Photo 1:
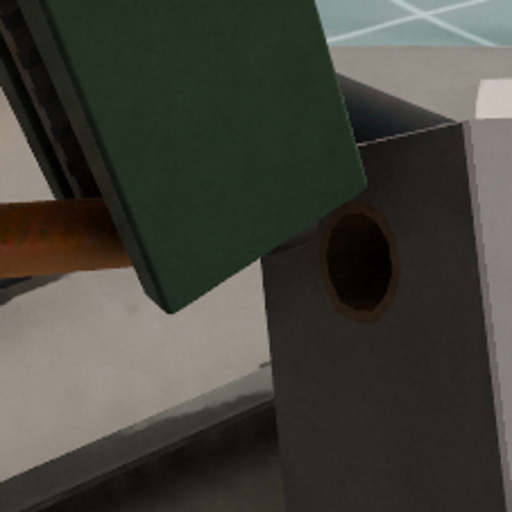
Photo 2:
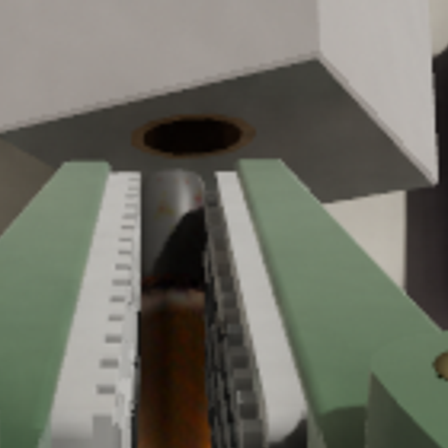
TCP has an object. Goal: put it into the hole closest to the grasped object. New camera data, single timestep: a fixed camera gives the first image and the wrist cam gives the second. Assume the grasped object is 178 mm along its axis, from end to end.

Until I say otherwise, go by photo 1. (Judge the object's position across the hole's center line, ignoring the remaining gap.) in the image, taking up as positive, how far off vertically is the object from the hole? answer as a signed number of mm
+5.0 mm
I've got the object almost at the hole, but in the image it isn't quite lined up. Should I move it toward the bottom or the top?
bottom
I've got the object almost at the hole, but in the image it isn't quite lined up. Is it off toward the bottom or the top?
top
